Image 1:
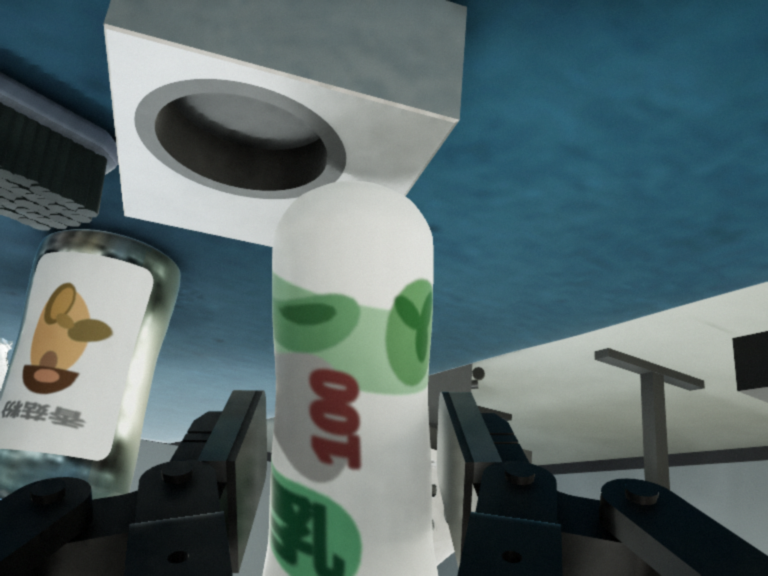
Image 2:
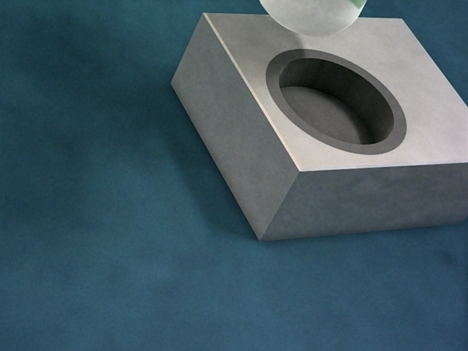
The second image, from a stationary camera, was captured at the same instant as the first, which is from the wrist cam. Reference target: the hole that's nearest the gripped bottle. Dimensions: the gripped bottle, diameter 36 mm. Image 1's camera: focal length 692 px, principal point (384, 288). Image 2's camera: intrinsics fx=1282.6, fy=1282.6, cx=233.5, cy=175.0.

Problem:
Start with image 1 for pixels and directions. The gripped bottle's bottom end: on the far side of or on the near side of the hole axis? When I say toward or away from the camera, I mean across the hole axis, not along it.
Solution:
Near side
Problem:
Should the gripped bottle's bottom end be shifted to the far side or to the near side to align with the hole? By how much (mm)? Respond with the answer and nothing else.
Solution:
Far side, 5.9 mm
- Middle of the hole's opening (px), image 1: (242, 147)
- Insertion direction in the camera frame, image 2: [-0.37, 0.69, 0.62]
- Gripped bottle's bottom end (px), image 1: (353, 194)
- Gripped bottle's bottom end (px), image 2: (292, 20)
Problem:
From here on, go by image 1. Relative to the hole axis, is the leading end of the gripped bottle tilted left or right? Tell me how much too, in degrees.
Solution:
Left, 7 degrees
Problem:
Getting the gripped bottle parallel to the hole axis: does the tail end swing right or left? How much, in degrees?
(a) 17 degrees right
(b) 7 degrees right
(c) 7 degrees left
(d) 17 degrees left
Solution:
c
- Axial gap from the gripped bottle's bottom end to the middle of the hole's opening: 10.4 mm
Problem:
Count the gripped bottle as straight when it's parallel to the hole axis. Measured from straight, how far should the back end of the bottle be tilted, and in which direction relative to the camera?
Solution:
8°, toward the camera
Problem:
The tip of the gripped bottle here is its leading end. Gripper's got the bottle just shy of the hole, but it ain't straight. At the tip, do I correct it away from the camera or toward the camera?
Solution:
Away
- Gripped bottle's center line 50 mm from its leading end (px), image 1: (352, 415)
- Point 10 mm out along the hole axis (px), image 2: (350, 76)
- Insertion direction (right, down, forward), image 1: [0.10, -0.92, 0.37]
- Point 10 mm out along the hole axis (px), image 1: (235, 183)
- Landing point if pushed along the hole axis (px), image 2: (280, 45)
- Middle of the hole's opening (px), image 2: (337, 100)
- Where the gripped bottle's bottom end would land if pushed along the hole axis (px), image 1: (358, 155)
